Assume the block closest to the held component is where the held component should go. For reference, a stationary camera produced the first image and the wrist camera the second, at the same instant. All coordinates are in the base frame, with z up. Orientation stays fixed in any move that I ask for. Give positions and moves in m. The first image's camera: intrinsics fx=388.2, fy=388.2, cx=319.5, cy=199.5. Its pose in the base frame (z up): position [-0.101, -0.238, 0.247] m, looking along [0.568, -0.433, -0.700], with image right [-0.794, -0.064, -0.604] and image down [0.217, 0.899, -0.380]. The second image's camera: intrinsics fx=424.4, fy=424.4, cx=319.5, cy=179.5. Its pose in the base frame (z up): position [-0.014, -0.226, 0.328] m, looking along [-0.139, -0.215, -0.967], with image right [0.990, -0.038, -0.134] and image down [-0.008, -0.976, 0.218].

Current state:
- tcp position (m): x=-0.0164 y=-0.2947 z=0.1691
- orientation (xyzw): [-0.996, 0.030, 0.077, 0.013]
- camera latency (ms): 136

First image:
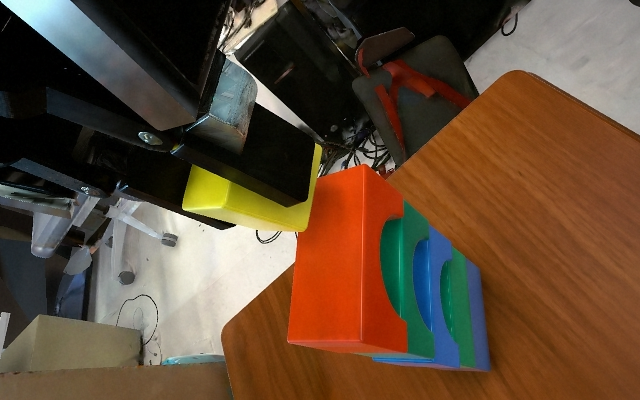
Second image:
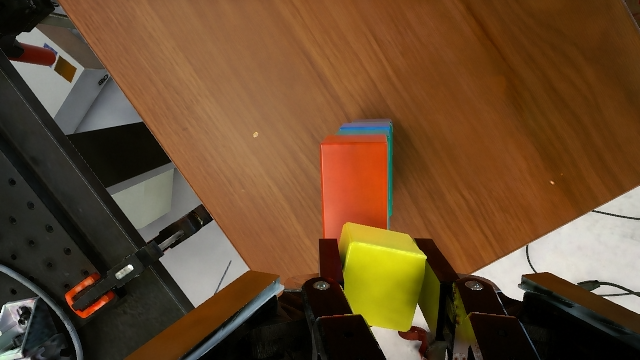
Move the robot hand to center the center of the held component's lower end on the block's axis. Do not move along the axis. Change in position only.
x=-0.0067 y=0.0177 z=0.0000
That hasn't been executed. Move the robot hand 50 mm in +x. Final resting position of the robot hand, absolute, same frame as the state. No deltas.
x=0.0336 y=-0.2947 z=0.1691
